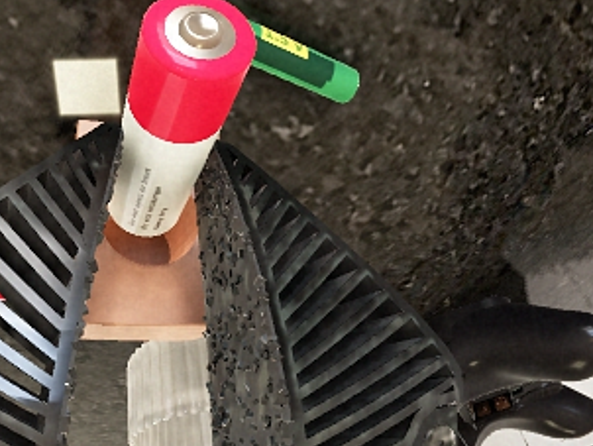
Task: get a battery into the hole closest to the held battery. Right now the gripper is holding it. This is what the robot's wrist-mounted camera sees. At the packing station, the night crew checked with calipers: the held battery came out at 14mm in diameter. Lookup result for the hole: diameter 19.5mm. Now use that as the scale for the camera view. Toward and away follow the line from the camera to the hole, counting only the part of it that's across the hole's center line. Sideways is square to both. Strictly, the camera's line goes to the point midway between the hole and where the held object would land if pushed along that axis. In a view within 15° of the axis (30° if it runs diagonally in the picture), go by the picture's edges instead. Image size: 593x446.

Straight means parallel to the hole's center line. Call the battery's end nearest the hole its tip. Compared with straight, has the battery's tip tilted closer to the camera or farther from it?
Closer to the camera.
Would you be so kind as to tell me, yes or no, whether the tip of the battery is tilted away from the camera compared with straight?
No
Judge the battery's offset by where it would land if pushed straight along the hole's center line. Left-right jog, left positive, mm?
-2.3 mm
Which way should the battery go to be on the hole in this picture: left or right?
right
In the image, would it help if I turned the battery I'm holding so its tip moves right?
No
